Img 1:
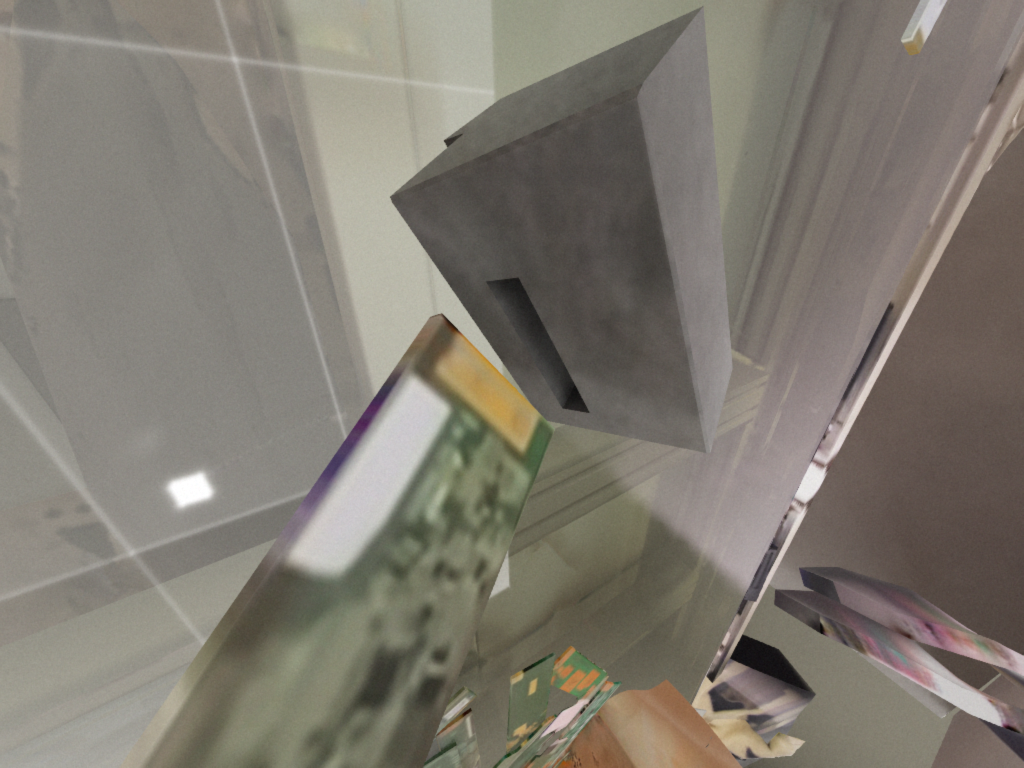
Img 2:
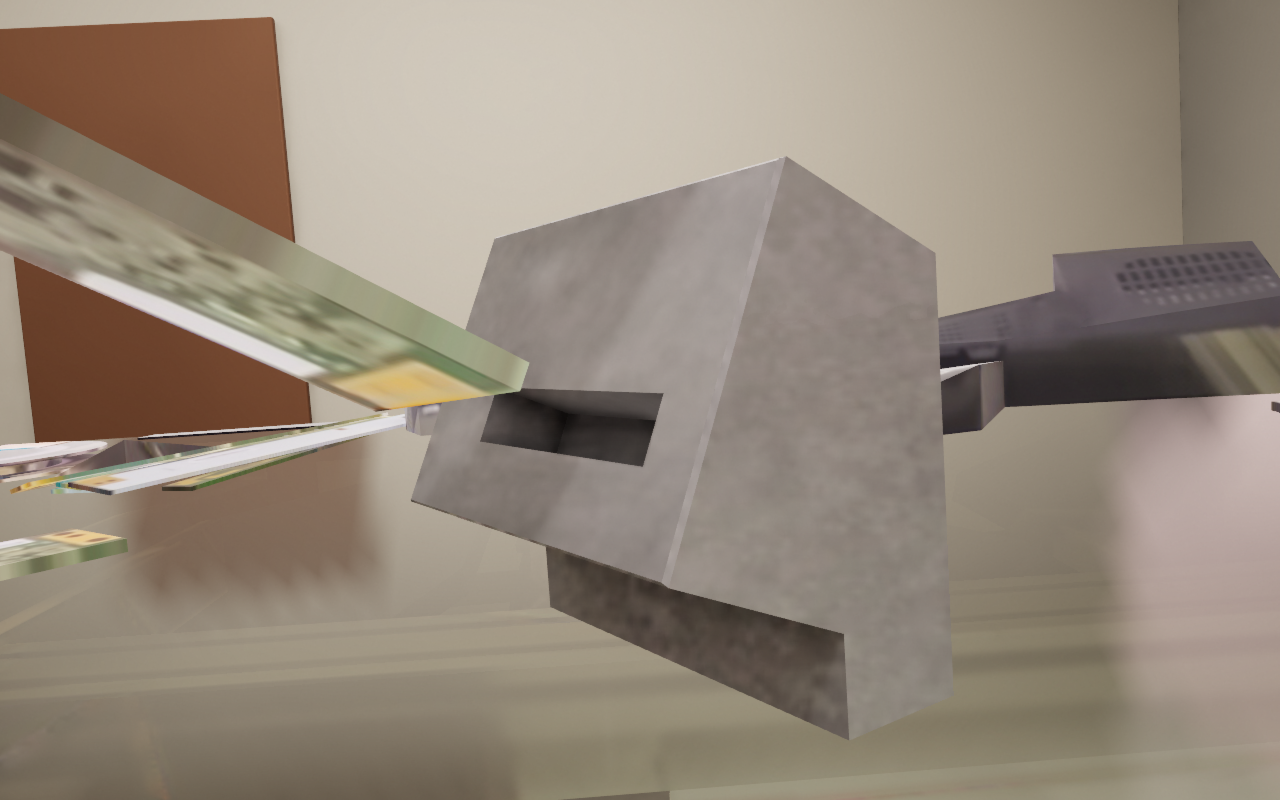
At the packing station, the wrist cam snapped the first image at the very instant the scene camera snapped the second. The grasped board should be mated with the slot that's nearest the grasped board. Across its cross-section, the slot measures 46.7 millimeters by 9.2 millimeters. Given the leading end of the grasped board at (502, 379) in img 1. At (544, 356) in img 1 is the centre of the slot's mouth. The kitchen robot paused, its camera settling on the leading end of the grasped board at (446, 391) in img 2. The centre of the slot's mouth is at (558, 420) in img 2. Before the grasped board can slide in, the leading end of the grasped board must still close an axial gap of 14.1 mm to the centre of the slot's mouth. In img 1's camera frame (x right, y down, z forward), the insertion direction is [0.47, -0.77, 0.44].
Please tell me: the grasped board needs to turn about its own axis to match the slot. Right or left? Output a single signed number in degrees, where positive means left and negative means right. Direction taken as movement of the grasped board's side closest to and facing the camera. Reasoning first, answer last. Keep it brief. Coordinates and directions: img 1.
Across its leading end, its midline runs from (438, 311) to (549, 428)
Matched to the slot, that would run from (447, 309) to (540, 428)
So it's rolled about 7° left
=> -7
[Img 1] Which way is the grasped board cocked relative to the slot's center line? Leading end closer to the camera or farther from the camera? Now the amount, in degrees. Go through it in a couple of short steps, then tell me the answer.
If it were straight, the grasped board would be seen about 64° from end-on
It's seen about 62° from end-on
Its back end leans 64 - 62 = 2° closer to the camera, so its leading end points farther from the camera
=> Farther, 2°
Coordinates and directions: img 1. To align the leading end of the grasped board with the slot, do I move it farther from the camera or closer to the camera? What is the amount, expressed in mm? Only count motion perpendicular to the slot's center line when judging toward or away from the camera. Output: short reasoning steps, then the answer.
Img 1: leading end at (502, 379), slot at (544, 356)
Img 2: leading end at (446, 391), slot at (558, 420)
Let g be the gap along the axis, d the offset away from img 1's camera, and s the offset to the right in img 1
s ≈ -5.8 mm
In img 1 it looks 9.1 mm out along the axis: 0.84 g + 0.54 d + 0.02 s = 9.1
In img 2 it looks 16.0 mm out along the axis: 0.88 g - 0.37 d - 0.29 s = 16.0
Solving: g = 14.2 mm, d = -5.0 mm
=> Farther, 5.0 mm
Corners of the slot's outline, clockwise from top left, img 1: (485, 281), (518, 277), (590, 413), (562, 408)
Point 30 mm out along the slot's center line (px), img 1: (484, 458)
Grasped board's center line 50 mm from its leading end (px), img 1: (372, 635)
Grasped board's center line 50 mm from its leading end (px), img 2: (54, 209)
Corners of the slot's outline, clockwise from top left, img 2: (496, 387), (663, 393), (642, 466), (479, 441)
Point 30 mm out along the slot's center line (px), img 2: (355, 348)
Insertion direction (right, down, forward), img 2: [0.78, 0.31, 0.54]
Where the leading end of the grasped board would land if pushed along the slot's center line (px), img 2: (532, 421)
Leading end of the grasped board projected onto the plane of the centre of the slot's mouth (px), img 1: (530, 333)
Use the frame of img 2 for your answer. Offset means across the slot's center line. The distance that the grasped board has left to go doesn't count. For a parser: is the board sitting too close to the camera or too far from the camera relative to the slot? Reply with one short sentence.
It is too far from the camera.
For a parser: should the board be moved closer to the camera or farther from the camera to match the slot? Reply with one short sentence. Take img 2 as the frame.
It should be moved closer to the camera.
